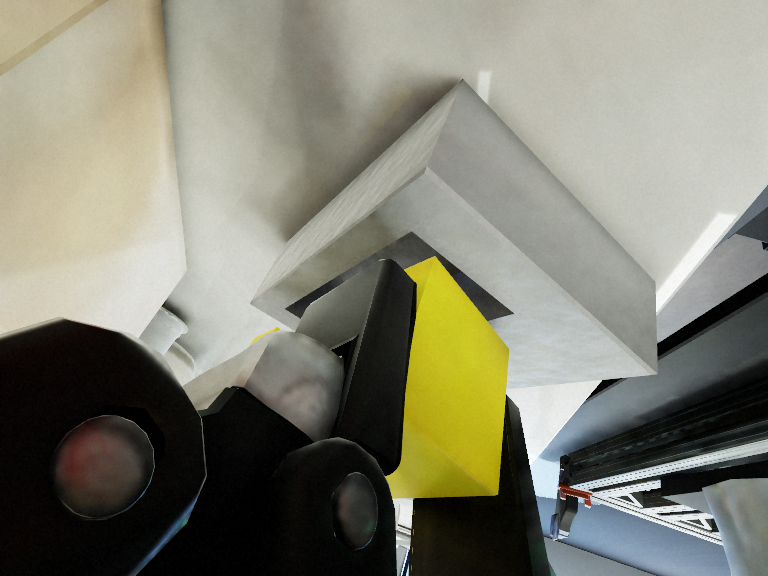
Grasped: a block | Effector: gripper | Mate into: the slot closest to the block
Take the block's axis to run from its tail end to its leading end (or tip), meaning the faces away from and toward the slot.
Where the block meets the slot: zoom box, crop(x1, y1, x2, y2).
crop(160, 116, 620, 576)
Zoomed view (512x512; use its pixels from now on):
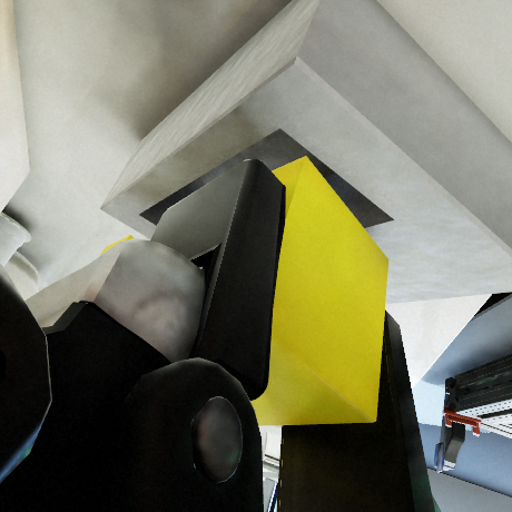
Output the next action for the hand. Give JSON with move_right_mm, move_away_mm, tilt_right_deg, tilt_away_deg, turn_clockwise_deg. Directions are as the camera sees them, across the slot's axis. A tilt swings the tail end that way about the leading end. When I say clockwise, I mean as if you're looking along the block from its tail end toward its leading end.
{"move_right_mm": -0.1, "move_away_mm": -0.4, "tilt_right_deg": 0, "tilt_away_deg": 14, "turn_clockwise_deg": -9}
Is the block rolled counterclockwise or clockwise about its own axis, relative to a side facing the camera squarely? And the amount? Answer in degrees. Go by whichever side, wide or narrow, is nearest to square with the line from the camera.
clockwise, 35°
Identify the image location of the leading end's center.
[231, 250]
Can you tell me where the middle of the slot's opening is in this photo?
[243, 216]
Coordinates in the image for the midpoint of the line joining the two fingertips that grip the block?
[286, 266]
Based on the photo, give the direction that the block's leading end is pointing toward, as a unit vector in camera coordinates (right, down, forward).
[0.27, -0.66, 0.70]
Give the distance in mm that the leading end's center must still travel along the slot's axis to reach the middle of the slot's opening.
8.6 mm
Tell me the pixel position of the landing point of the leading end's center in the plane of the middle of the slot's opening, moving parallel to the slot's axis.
[243, 217]
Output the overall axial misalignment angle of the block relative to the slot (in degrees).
14°
